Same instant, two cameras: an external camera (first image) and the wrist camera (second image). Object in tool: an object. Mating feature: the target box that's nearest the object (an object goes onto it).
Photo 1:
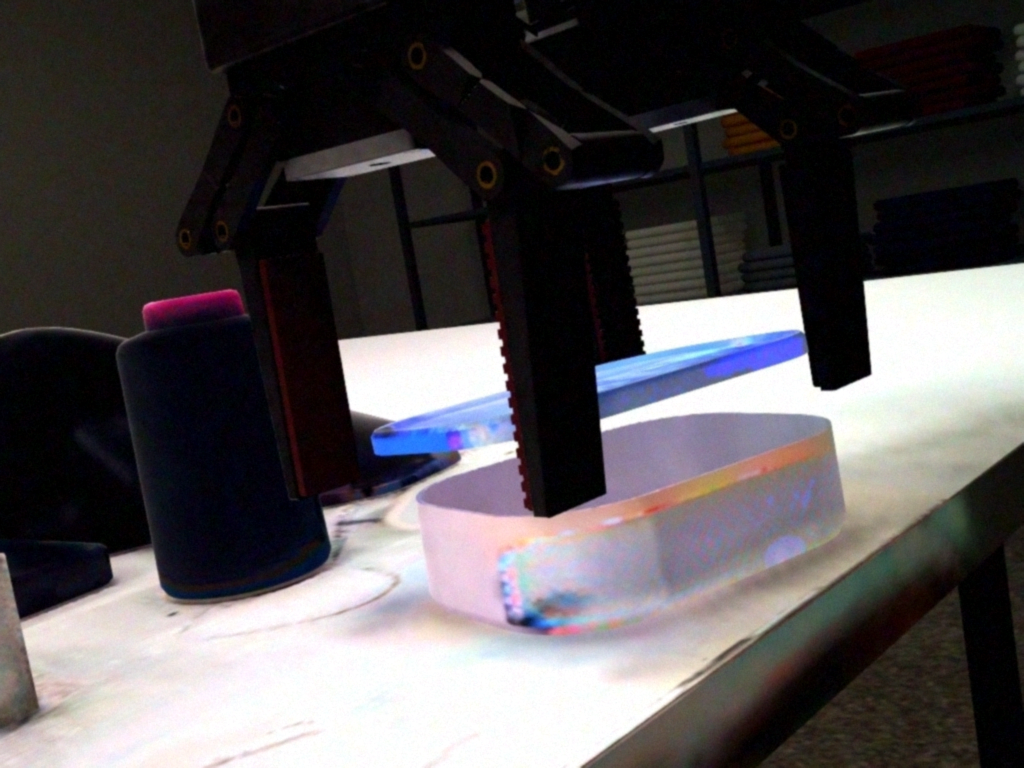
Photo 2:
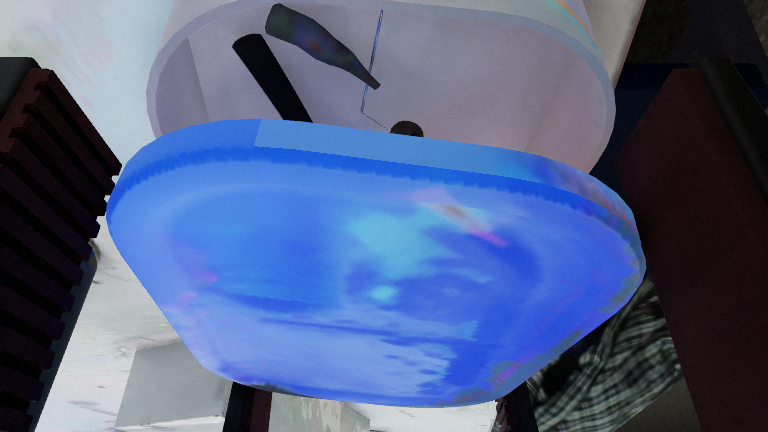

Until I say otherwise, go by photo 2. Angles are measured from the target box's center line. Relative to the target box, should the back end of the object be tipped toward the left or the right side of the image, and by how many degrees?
Toward the right side, 5 degrees
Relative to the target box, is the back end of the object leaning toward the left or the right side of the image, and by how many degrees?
Toward the left side, 5 degrees
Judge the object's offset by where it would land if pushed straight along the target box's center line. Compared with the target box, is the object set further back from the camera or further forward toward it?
Further back
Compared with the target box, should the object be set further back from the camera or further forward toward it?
Further forward
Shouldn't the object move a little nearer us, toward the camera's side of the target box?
Yes
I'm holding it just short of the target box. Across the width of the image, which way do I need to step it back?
To the right.
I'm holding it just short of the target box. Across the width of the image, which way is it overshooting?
To the left.
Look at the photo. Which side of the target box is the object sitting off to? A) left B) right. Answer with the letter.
A
